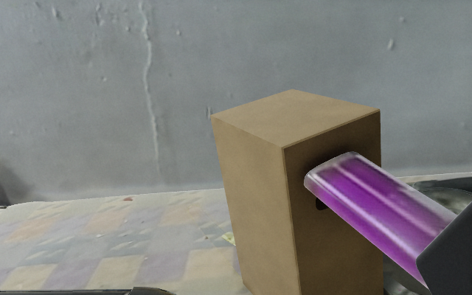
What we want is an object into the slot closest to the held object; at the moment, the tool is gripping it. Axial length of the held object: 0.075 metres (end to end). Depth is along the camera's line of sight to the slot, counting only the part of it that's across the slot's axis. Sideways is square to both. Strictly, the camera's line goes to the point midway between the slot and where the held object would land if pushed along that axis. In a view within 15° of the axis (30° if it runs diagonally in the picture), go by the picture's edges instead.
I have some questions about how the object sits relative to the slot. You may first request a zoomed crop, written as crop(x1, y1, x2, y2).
crop(212, 30, 472, 290)
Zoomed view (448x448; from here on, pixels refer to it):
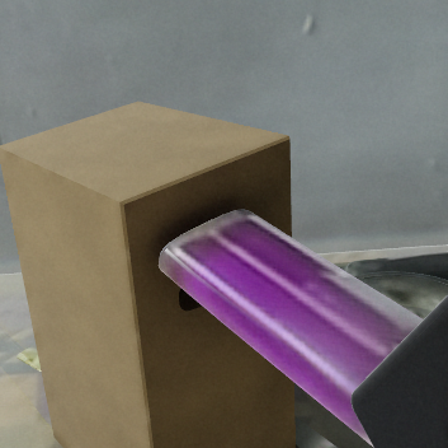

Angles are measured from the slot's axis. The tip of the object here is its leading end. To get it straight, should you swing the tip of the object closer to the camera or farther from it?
farther

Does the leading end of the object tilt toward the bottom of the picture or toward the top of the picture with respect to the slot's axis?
Up

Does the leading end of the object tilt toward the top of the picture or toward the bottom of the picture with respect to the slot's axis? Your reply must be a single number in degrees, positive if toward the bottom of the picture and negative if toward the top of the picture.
-10

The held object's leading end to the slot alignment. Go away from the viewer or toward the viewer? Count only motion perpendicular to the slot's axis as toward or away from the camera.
Away

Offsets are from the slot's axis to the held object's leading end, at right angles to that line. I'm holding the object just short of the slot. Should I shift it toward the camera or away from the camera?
I should shift it away from the camera.

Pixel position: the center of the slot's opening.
(224, 276)

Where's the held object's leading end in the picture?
(202, 236)

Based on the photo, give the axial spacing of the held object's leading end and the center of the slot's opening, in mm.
3.7

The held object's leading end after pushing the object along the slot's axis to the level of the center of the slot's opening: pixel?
(190, 230)

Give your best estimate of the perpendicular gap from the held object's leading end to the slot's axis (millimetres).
15.9
